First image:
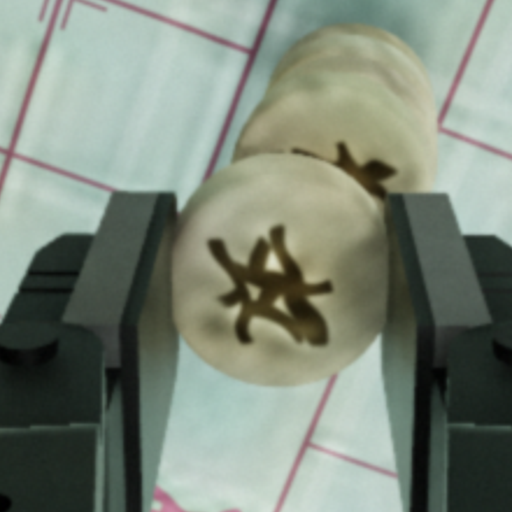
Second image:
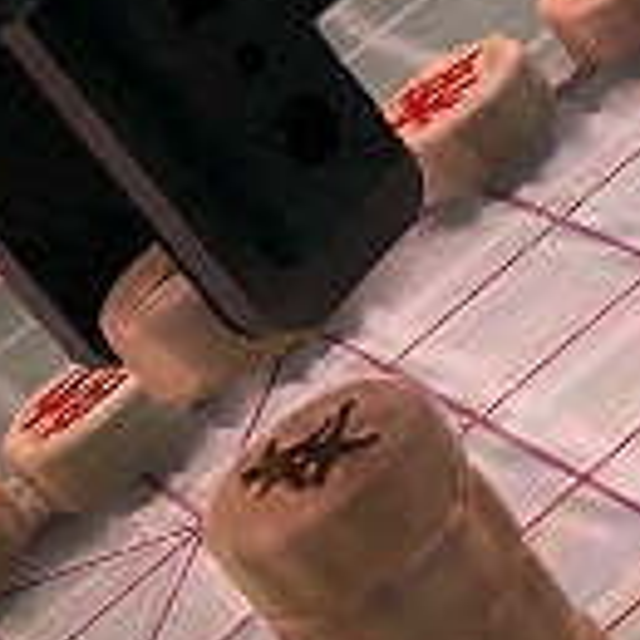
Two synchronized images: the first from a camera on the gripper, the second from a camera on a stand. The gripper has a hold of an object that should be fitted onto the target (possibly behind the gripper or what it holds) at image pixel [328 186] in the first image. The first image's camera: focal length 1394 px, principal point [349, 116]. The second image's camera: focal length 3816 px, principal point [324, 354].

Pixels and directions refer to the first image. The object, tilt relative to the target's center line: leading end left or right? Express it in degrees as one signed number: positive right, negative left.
-5.5

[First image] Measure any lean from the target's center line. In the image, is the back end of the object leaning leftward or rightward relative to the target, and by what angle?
Rightward, 5.5°

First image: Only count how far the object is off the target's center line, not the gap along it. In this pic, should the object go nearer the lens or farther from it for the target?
Nearer

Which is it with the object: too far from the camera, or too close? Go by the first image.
Too far from the camera, 4 mm.

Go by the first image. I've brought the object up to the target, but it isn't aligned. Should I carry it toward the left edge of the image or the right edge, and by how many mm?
The right edge, 4 mm
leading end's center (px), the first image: [280, 252]
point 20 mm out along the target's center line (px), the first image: [316, 246]
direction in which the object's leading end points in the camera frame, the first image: [-0.04, -0.30, 0.95]
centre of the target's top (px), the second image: [304, 456]
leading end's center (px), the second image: [268, 320]
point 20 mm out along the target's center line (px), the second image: [181, 297]
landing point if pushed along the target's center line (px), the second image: [353, 432]
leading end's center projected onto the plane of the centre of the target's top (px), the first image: [291, 210]
